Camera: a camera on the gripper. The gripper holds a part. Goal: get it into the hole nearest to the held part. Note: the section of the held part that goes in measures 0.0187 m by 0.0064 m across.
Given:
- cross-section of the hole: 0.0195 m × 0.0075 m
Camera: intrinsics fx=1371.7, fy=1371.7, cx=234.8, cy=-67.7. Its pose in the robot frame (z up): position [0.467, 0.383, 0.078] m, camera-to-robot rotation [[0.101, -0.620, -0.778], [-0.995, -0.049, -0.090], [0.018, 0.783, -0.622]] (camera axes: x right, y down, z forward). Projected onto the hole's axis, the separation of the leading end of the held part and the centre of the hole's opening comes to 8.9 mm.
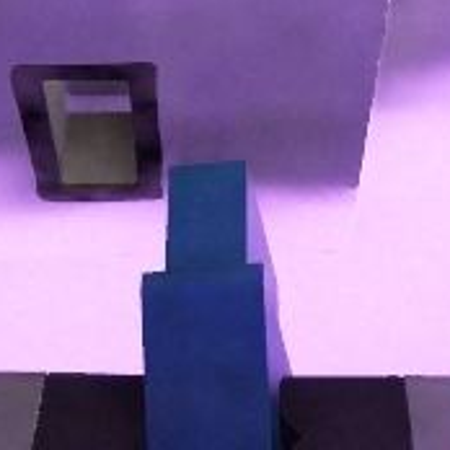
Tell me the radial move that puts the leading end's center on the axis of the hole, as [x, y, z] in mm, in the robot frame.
[-0.9, 11.8, 0.0]

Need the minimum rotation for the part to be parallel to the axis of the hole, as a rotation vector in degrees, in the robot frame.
[2, -8, 0]

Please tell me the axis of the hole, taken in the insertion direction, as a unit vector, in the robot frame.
[0.00, 0.00, -1.00]

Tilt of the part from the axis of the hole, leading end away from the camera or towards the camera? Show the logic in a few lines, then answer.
If it were straight, the part would be seen about 64° from end-on
It's seen about 56° from end-on
Its back end leans 64 - 56 = 8° towards the camera, so its leading end points away from the camera
Final answer: away

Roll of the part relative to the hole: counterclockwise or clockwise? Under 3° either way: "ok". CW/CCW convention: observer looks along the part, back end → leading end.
counterclockwise

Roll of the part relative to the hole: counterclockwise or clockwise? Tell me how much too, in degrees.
counterclockwise, 10°
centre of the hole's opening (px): x=92, y=138
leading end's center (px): x=226, y=228
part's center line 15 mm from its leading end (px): x=224, y=391
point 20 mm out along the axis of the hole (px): x=81, y=356
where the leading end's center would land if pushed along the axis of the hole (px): x=224, y=138
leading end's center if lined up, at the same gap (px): x=88, y=229
